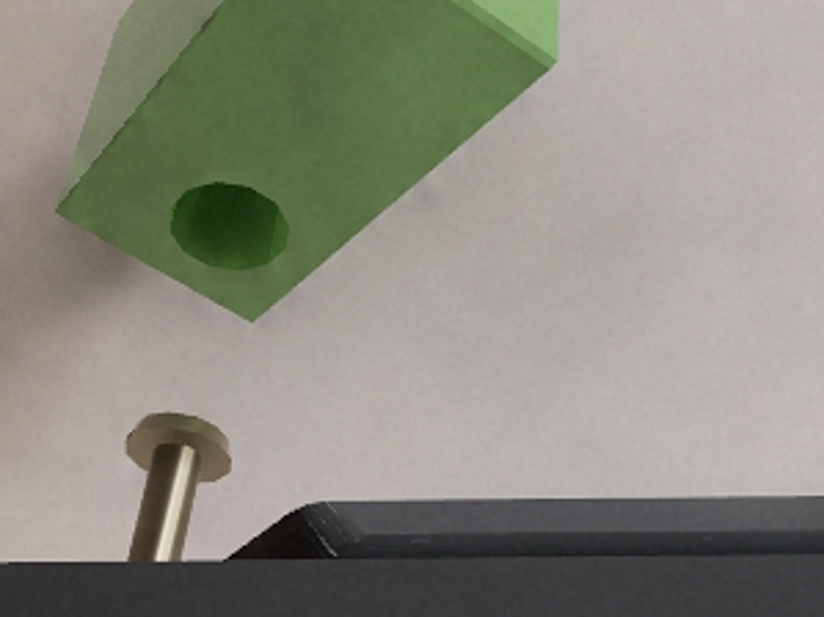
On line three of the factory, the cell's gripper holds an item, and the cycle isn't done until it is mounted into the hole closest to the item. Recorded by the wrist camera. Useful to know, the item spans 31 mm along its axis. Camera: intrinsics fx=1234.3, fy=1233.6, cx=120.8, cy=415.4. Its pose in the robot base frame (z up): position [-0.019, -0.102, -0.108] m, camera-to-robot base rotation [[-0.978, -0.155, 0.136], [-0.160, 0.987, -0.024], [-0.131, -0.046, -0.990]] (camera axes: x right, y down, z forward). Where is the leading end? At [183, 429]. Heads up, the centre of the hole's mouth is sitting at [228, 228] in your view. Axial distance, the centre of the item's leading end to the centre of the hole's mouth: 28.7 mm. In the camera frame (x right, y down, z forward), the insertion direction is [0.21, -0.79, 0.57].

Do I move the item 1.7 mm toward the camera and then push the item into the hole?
No. That move goes the wrong way. Tilt the item's back end 5° toward the camera, pivoting on its leading end. Shift the item 1.7 mm away from the camera. Then push it straight in.

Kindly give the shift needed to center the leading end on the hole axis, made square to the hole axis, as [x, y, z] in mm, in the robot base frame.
[0.2, 0.9, -1.4]

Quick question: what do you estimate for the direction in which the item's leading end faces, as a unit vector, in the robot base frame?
[-0.01, -0.88, -0.48]

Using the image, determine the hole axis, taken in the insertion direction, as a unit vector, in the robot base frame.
[0.00, -0.83, -0.56]
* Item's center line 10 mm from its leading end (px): [162, 522]
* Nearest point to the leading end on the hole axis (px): [181, 438]
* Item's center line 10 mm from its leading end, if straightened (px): [164, 517]
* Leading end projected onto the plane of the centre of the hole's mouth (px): [230, 217]
